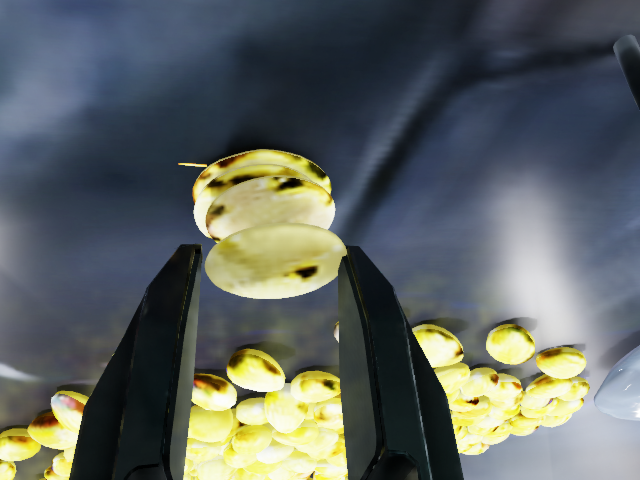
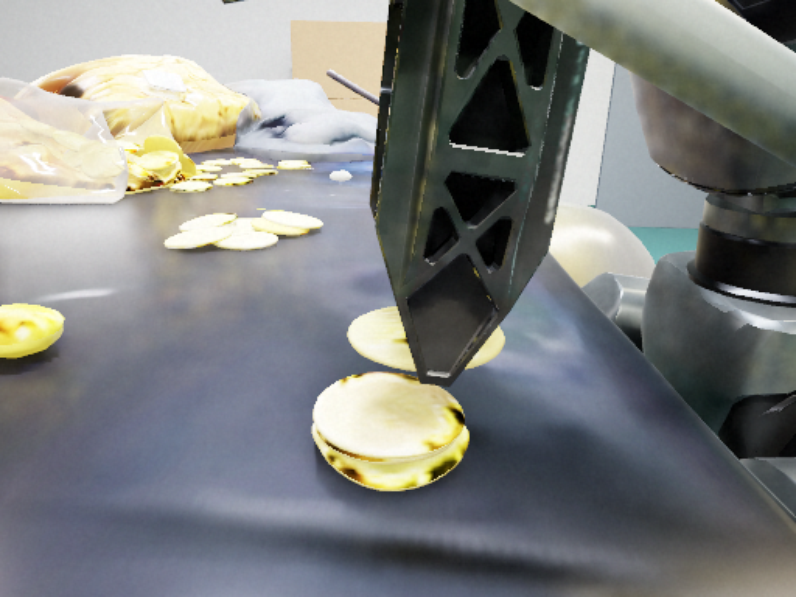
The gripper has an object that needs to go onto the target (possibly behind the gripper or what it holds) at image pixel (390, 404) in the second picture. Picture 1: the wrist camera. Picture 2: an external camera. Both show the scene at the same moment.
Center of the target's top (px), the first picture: (270, 222)
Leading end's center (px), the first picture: (276, 256)
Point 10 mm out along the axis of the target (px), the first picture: (274, 255)
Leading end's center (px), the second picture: (425, 341)
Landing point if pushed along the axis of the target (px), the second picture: (423, 402)
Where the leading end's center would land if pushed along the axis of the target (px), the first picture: (270, 206)
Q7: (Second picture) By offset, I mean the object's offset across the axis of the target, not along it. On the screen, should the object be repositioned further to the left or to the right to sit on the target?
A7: It should be repositioned further to the left.
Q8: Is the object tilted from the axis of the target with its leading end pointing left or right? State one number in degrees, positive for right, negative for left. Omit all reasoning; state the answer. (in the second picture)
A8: +1
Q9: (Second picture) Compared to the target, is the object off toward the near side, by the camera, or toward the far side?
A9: Toward the far side, 1.0 mm.
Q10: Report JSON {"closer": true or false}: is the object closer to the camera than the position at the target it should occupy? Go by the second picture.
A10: {"closer": false}
